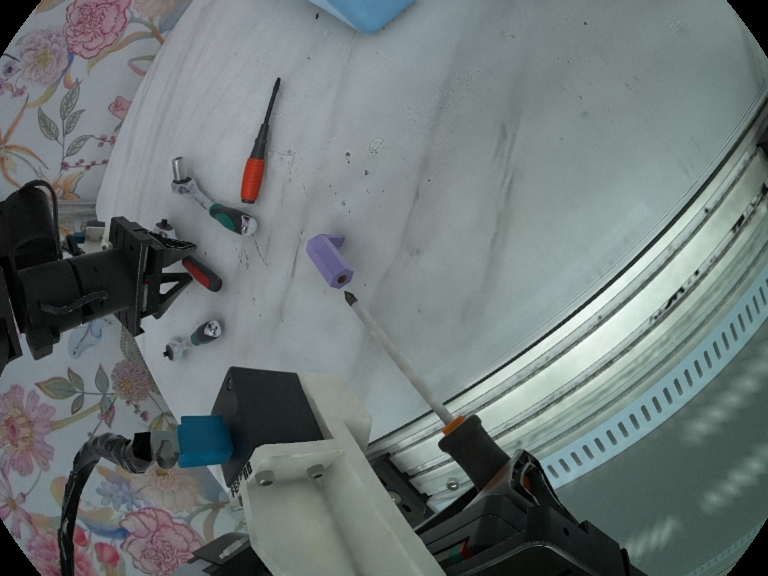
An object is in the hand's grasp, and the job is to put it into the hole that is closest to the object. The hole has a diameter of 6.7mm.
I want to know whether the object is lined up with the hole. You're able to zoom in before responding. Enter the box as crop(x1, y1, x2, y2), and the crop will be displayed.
crop(300, 240, 400, 340)
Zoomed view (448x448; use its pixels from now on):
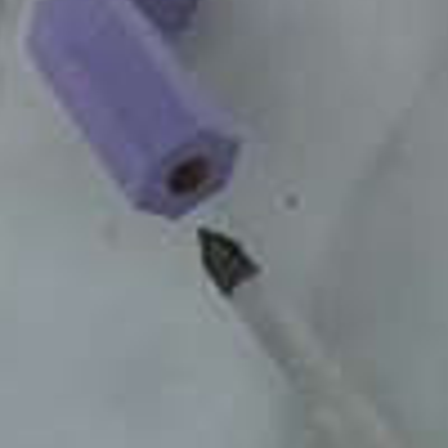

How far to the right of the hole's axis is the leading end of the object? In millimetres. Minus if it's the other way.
-3.1

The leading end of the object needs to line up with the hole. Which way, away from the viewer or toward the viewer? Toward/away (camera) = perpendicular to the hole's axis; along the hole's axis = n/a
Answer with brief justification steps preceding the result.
Leading end at [201, 230], hole at [188, 175]
Gap along the axis ≈ 6.5 mm
Pushed straight in, it lands at [178, 199]
Its miss has a component of 12.9 px away from the viewer
Scale that way ≈ 3.97 px/mm
Offset = 12.9 / 3.97 = 3.2 mm
Final answer: Toward
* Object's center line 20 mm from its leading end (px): [280, 331]
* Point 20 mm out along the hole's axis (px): [262, 275]
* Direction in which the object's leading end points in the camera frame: [-0.59, -0.67, 0.45]
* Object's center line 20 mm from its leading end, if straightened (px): [276, 333]
